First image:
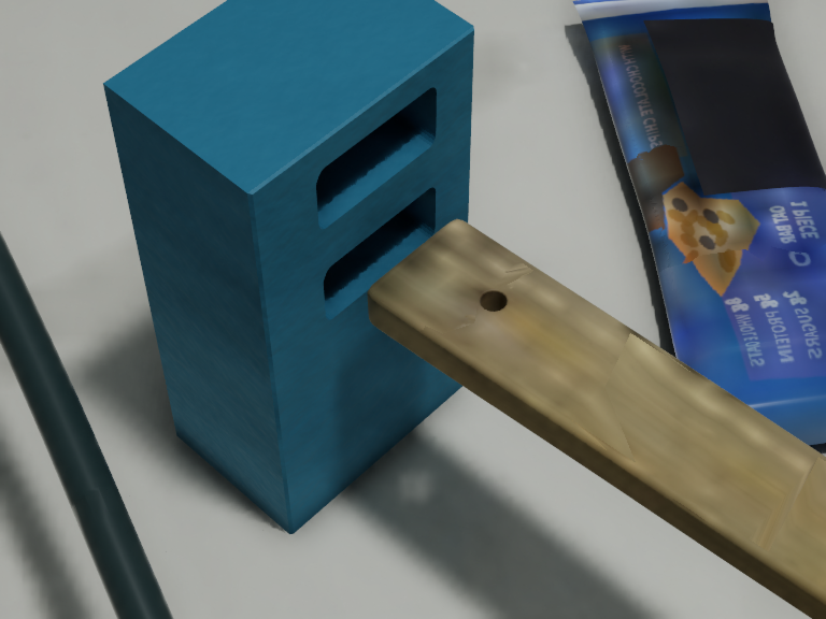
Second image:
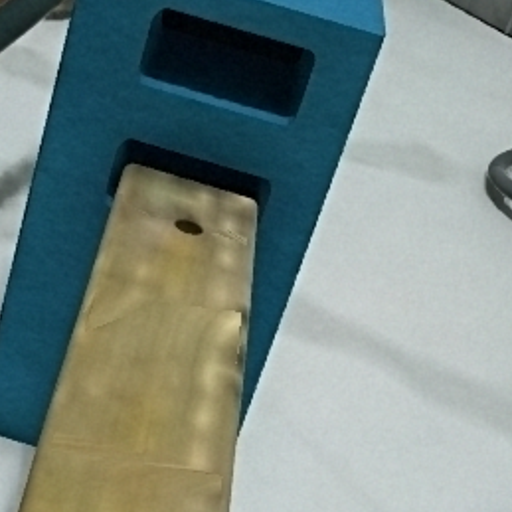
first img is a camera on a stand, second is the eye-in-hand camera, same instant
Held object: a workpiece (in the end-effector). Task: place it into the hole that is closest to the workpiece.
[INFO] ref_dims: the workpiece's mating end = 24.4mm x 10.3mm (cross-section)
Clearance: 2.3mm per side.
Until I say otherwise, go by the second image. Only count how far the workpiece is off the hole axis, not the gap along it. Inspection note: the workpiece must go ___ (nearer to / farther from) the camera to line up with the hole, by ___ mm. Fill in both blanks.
Farther from, 2.2 mm

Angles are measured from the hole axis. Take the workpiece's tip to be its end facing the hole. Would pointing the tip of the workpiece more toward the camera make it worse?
No

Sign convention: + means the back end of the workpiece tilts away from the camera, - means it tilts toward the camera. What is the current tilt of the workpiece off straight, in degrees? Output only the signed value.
-1.6
